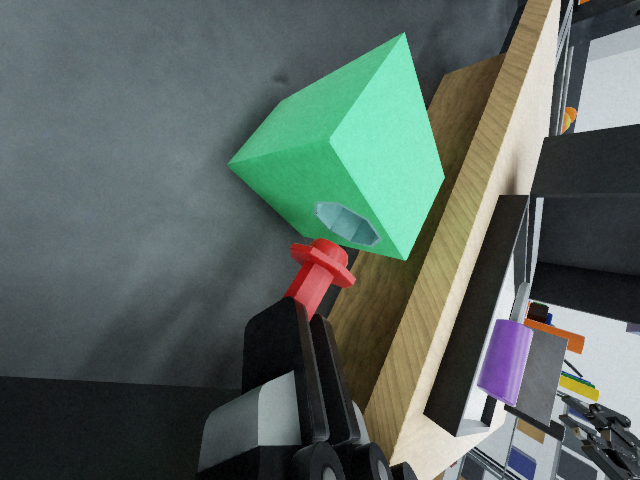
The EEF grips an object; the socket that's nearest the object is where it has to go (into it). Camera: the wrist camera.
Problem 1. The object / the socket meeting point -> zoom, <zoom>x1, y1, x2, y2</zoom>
<zoom>270, 160, 460, 350</zoom>
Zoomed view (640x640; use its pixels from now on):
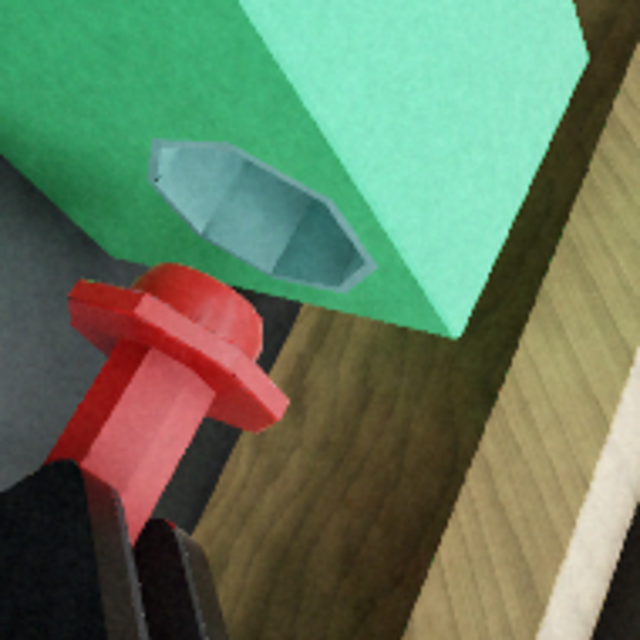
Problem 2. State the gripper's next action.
Swing the object's tail end 3 deg away from the viewer, pivoting on its leading end. Shift the object 2.8 mm away from the viewer. Then slide it straight in.
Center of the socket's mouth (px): (253, 220)
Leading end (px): (207, 298)
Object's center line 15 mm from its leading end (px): (147, 401)
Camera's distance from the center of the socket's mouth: 10.1 cm
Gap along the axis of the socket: 13.5 mm
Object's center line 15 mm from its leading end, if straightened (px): (147, 401)
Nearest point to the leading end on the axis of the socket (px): (205, 303)
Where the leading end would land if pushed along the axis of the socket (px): (257, 213)
